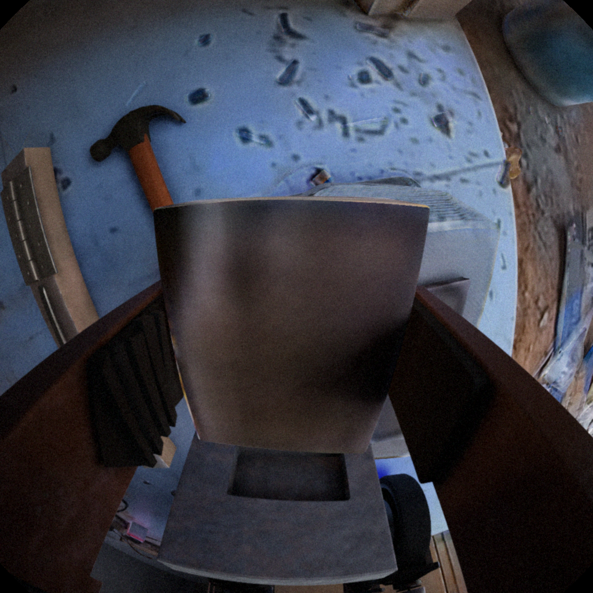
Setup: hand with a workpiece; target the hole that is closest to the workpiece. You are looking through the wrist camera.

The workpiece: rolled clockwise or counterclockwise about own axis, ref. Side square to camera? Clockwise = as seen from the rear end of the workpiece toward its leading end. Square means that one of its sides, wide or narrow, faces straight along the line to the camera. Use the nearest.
clockwise
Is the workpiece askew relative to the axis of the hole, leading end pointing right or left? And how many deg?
left, 0.6°
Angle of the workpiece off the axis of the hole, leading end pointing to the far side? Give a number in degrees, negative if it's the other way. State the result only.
-0.6
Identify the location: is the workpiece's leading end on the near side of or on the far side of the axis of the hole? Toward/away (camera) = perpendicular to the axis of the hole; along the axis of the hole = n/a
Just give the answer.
near side
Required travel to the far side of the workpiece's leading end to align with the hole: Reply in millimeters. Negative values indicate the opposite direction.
9.1
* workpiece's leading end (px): (284,422)
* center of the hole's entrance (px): (288,472)
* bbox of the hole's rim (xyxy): [226, 443, 350, 500]
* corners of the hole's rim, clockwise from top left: (236,443), (343,446), (350,500), (226,497)
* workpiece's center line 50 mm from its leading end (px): (288,269)
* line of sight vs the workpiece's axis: 40.7°
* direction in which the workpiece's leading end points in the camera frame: [-0.04, 0.92, 0.39]
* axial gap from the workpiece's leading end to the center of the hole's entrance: 49.7 mm
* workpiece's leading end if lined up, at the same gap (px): (290,402)
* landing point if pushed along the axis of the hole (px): (285,489)
